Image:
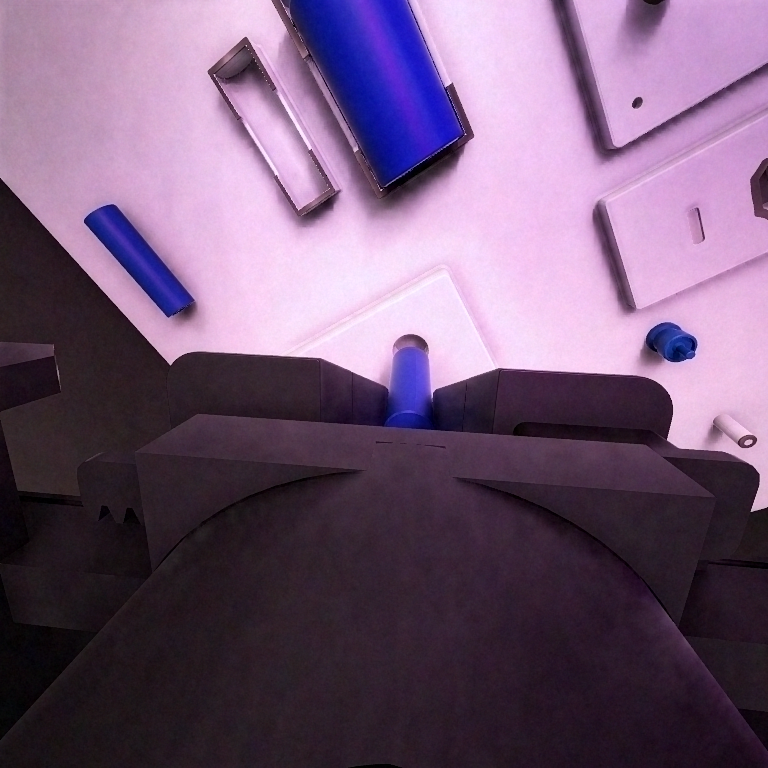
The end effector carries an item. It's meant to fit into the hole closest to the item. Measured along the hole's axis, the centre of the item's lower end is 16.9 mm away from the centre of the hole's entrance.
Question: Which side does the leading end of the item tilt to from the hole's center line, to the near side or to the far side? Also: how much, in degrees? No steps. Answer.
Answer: near side, 0.7 degrees

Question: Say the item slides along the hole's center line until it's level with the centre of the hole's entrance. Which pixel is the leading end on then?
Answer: [411, 347]

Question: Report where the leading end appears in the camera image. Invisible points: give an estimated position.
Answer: [410, 363]

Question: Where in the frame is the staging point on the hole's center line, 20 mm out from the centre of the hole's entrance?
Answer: [409, 370]

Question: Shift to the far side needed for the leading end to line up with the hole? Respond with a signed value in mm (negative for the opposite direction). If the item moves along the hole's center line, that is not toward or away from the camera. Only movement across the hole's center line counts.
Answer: 2

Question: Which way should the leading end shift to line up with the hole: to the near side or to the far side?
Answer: far side

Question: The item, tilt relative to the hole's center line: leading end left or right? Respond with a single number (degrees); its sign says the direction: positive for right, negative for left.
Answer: 0.1

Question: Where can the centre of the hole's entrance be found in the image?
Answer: [410, 351]

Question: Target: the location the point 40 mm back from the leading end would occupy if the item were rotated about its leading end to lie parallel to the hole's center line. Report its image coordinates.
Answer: [409, 414]

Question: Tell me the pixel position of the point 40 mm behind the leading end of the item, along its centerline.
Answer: [408, 416]

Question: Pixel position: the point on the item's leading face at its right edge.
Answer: [429, 363]

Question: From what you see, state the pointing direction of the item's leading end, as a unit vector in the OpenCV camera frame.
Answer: [0.07, -0.49, 0.87]

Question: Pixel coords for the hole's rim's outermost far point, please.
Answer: [410, 367]
